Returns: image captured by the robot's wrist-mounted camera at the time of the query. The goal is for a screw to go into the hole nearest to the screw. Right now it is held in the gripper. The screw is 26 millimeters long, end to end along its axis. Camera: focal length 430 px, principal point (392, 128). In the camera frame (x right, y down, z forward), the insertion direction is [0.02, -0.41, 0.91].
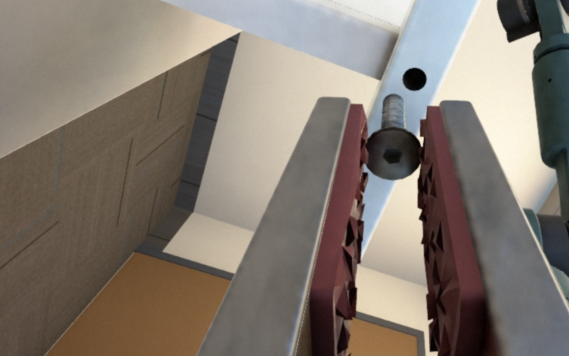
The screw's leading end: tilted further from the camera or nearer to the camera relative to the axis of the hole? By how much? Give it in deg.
Further, 0.4°

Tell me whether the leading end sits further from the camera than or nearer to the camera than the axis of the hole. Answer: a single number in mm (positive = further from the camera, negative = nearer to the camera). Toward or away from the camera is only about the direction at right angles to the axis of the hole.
-0.2

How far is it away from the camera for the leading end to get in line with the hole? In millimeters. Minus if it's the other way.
0.2
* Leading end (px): (393, 102)
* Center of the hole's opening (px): (414, 79)
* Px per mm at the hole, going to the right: 3.8
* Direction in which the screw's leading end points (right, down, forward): [0.01, -0.41, 0.91]
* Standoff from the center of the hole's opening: 17.7 mm
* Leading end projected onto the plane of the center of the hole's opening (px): (395, 78)
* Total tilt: 1.1°
